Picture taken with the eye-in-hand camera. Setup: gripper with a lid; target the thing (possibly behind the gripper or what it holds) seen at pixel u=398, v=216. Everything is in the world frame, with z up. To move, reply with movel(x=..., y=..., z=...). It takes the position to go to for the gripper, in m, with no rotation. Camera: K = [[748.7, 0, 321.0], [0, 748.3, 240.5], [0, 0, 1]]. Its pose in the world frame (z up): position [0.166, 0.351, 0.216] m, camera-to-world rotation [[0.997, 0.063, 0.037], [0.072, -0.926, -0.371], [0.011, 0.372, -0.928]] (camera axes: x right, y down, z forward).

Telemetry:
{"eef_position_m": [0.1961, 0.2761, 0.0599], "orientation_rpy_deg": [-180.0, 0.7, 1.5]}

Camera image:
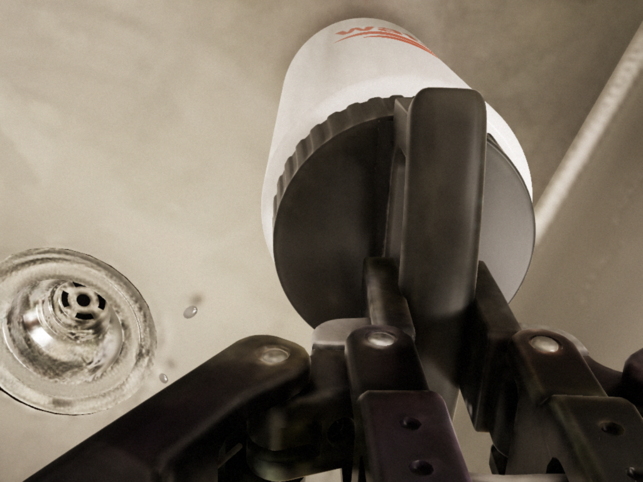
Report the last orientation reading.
[-180.0, 0.7, 1.5]
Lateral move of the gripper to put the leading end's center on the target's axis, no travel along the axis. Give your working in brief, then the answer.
Now at [0.1961, 0.2761, 0.0599]
Move by [0.0056, -0.0113, 0.0000]
x: 0.1961 + 0.0056 = 0.2017
y: 0.2761 - 0.0113 = 0.2648
z: 0.0599 + 0.0000 = 0.0599
Answer: movel(x=0.2017, y=0.2648, z=0.0599)
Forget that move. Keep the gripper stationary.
movel(x=0.1961, y=0.2761, z=0.0599)
